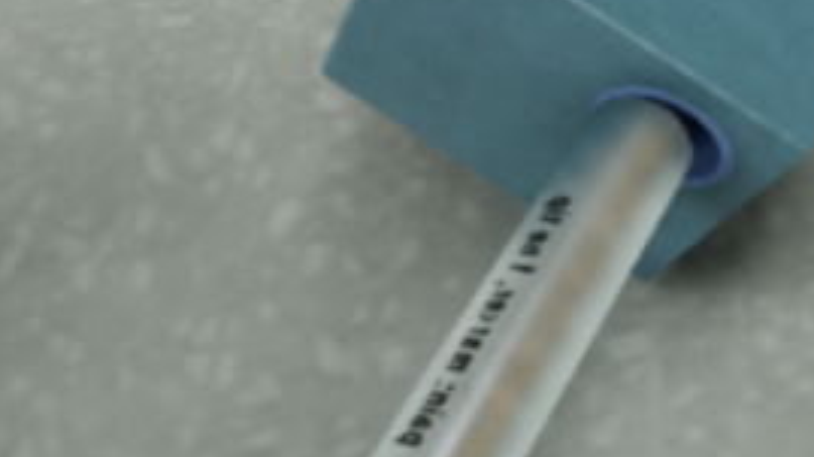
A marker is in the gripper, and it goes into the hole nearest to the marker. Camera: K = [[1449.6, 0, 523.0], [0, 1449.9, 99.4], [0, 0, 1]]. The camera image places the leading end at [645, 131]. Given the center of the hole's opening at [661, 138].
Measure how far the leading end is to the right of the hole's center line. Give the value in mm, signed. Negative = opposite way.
-1.7
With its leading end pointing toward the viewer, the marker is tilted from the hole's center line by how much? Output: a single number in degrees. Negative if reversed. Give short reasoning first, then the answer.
If it were straight, the marker would be seen about 57° from end-on
It's seen about 50° from end-on
Its back end leans 57 - 50 = 7° toward the viewer, so its leading end points away from the viewer
Answer: -7
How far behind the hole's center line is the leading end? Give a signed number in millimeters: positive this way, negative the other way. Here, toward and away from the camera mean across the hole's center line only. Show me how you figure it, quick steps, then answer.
Leading end at [645, 131], hole at [661, 138]
Gap along the axis ≈ 1.9 mm
Pushed straight in, it lands at [653, 116]
Its miss has a component of 14.8 px toward the viewer
Scale that way ≈ 5.54 px/mm
Offset = 14.8 / 5.54 = 2.7 mm
Answer: -2.7
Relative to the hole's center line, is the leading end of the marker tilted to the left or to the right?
Right
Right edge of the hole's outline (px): [717, 167]
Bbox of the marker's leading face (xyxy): [595, 89, 696, 171]
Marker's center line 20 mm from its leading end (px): [557, 277]
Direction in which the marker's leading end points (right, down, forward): [0.45, -0.65, 0.62]
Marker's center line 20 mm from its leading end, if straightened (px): [559, 293]
